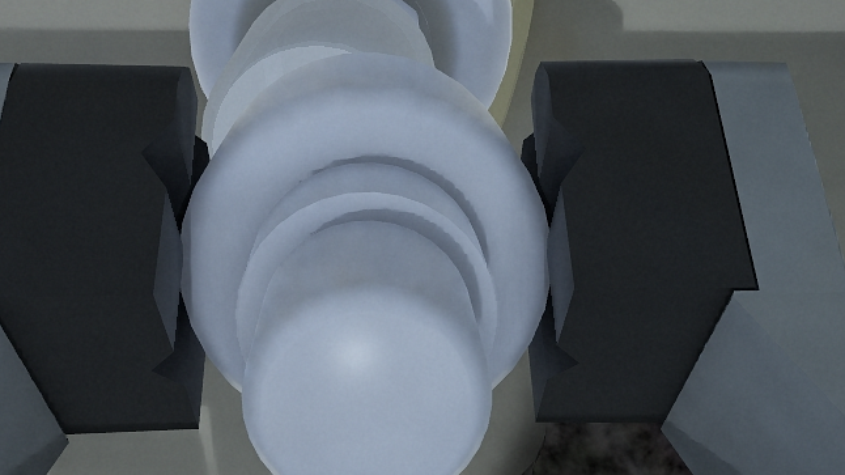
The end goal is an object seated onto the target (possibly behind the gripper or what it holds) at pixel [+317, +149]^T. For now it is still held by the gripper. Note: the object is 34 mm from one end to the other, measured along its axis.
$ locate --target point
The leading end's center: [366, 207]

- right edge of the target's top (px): [428, 171]
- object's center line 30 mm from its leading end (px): [367, 372]
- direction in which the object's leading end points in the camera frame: [-0.05, -0.23, 0.97]
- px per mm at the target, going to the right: 13.9
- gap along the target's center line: 3.6 mm
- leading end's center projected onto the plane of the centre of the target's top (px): [368, 191]
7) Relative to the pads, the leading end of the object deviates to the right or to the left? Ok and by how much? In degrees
0 deg
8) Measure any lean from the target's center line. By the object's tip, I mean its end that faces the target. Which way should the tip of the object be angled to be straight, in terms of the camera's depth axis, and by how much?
Toward the camera, 5°
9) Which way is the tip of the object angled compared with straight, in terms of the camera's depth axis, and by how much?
Away from the camera, 5°
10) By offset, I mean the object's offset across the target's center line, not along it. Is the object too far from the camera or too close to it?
Too far from the camera, by 2.4 mm.
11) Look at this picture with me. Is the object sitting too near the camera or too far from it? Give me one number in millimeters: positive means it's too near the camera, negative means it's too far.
-2.4 mm
